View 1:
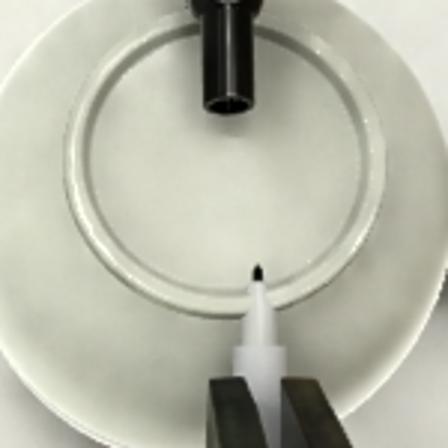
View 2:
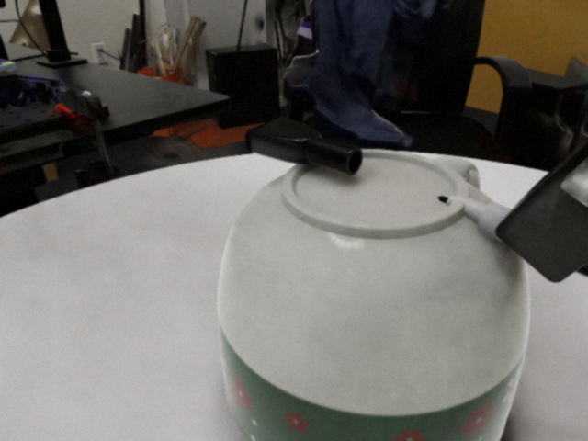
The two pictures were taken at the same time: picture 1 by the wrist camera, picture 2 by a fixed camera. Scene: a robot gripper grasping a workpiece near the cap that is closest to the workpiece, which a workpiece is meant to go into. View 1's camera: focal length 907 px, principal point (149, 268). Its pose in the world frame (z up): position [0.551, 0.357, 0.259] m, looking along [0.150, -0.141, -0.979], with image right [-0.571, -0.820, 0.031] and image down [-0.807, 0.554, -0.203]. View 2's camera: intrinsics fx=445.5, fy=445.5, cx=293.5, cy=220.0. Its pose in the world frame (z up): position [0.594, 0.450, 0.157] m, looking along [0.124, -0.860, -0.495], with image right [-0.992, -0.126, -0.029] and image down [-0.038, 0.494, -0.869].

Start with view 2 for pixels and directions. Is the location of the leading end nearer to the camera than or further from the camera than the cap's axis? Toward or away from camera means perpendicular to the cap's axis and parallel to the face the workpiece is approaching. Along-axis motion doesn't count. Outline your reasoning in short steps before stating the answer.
View 2: leading end at (437, 196), cap at (354, 161)
View 1: leading end at (257, 261), cap at (228, 106)
Let g be the gap along the axis, d the offset away from view 2's camera, and s the offset downward in view 2
s ≈ 3.4 mm
In view 2 it looks 28.9 mm out along the axis: 0.86 g + 0.52 d - 0.01 s = 28.9
In view 1 it looks 4.7 mm across the axis (right is positive): 0.83 d - 0.56 s = 4.7
Solving: g = 28.8 mm, d = 8.0 mm
Answer: further
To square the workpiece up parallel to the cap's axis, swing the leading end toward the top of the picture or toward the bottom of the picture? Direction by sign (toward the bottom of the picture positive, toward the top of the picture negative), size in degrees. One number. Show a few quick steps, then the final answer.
Leading end at (437, 196)
10 mm back along its center line: (466, 208)
If it were straight, that would be at (467, 205)
The difference has a component of 2.9 px toward the bottom of the picture
At about 3.22 px/mm, that's 2.9 / 3.22 = 0.9 mm
Its tail end leans asin(0.9 / 10) = 5° that way, so its leading end points toward the top of the picture
Answer: 5
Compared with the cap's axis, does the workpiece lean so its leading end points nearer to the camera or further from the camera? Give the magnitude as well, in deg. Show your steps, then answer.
If it were straight, the workpiece would be seen about 70° from end-on
It's seen about 73° from end-on
Its tail end leans 73 - 70 = 3° further from the camera, so its leading end points nearer to the camera
Answer: 3° nearer
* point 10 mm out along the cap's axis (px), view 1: (230, 156)
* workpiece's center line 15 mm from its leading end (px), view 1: (258, 340)
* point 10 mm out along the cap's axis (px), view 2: (379, 168)
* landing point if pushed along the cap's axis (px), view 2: (362, 174)
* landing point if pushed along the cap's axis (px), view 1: (253, 119)
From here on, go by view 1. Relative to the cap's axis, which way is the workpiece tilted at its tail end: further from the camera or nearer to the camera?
further
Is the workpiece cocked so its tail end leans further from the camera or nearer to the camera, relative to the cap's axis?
further
